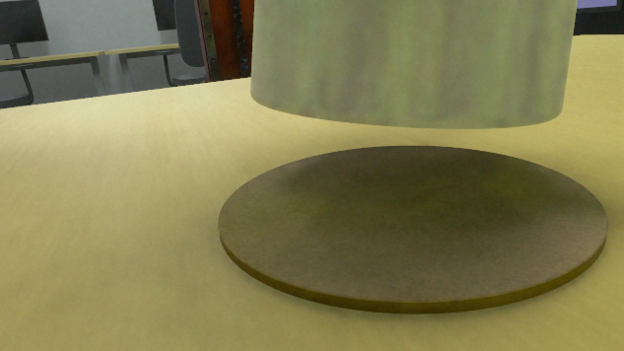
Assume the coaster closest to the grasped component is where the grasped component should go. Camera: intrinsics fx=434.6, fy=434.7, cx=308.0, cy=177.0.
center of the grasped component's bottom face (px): (396, 102)
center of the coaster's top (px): (395, 194)
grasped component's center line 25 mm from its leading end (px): (404, 12)
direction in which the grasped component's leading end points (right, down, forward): [-0.03, 0.95, 0.30]
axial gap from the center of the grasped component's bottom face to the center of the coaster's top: 23 mm
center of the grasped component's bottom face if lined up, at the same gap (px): (394, 112)
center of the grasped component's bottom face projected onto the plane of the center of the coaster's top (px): (397, 175)
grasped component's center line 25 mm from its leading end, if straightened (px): (394, 12)

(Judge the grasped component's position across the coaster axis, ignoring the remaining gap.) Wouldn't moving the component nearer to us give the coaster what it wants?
Yes

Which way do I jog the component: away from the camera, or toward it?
toward

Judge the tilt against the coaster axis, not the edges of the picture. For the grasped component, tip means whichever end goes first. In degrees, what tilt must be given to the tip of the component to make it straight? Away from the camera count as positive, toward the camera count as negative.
+3.2°

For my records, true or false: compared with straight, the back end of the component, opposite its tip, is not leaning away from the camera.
False

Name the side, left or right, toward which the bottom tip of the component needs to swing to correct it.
right
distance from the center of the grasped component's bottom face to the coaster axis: 15 mm
